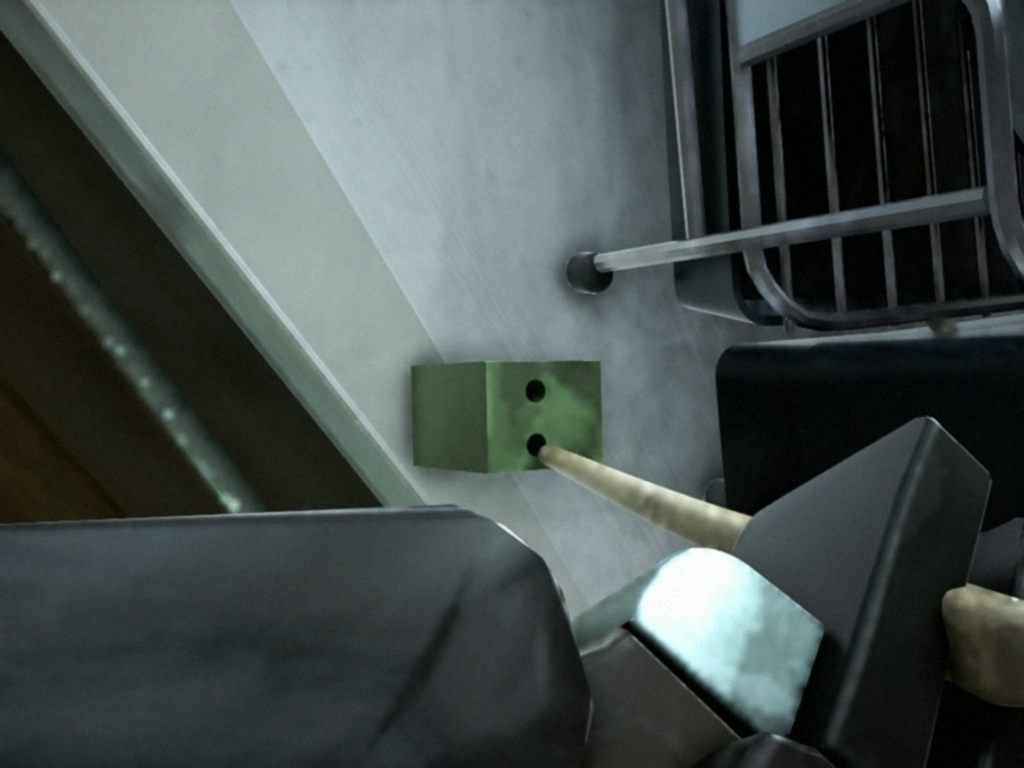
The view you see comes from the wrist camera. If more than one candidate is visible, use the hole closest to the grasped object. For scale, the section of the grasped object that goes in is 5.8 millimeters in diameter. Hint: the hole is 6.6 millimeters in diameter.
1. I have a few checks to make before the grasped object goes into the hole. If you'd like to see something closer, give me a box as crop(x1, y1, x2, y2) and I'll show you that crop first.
crop(490, 390, 620, 520)
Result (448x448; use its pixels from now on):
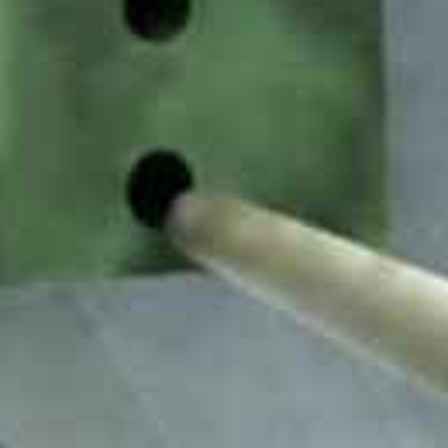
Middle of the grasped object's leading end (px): (199, 222)
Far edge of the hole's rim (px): (195, 192)
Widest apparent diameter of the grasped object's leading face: 71 px
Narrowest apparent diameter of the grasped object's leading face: 69 px
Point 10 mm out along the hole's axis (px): (230, 194)
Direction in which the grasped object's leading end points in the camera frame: [-0.09, 0.01, 1.00]
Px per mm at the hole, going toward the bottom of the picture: 12.3
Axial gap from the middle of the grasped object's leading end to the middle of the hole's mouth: 2.0 mm
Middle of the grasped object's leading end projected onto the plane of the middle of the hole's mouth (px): (185, 221)
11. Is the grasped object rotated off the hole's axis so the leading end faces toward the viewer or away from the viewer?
Away
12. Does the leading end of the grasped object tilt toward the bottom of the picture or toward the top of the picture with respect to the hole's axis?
Up
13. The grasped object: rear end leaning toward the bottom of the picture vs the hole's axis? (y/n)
Yes
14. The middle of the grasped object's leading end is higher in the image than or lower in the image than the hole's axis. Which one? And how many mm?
Lower, 2.4 mm
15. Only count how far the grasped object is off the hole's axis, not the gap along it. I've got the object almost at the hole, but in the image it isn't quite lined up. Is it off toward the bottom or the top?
bottom
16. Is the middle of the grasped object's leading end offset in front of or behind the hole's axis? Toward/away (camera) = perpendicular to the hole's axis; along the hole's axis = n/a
Behind
